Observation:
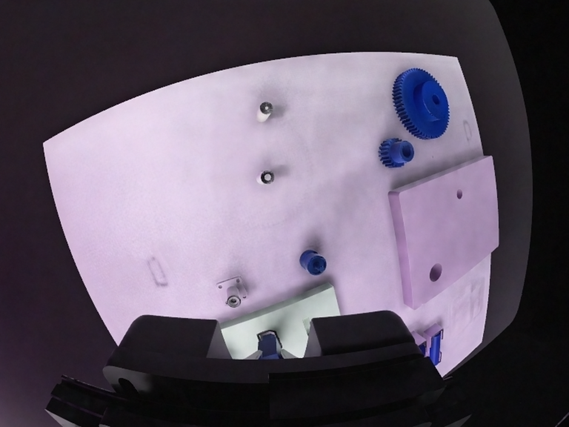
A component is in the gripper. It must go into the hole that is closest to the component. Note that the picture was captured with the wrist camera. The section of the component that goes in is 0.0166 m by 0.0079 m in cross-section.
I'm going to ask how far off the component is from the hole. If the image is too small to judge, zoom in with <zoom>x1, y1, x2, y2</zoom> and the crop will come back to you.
<zoom>210, 290, 310, 390</zoom>
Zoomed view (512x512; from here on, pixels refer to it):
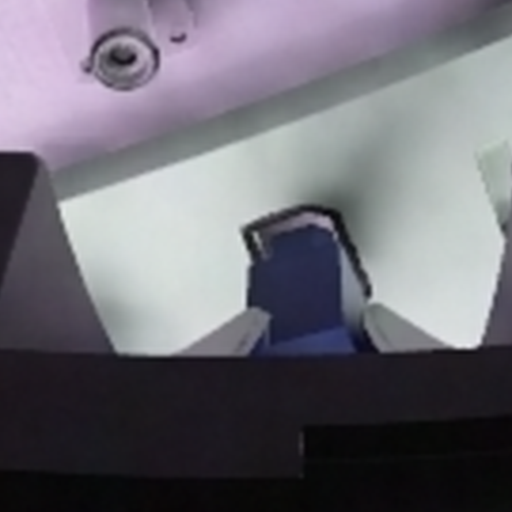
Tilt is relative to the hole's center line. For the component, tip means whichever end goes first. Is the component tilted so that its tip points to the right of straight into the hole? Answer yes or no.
yes
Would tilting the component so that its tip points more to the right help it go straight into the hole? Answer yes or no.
no
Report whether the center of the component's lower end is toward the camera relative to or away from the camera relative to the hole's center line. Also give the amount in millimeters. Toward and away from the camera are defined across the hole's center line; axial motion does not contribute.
Toward, 3 mm
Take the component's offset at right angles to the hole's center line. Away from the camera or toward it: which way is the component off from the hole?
toward
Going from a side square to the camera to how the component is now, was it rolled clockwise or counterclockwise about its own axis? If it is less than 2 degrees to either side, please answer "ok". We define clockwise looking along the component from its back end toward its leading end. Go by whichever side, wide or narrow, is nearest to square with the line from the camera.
Counterclockwise
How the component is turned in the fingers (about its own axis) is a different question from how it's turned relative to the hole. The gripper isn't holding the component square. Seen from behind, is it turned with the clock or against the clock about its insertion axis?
It's turned against the clock.
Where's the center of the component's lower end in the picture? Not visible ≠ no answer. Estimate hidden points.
x=320, y=273
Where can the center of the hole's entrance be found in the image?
x=310, y=271
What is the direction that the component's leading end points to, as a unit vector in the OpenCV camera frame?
[-0.06, -0.13, 0.99]
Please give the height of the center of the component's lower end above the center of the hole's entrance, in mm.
5 mm
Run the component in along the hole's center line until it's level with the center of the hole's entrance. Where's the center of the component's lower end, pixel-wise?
x=312, y=253
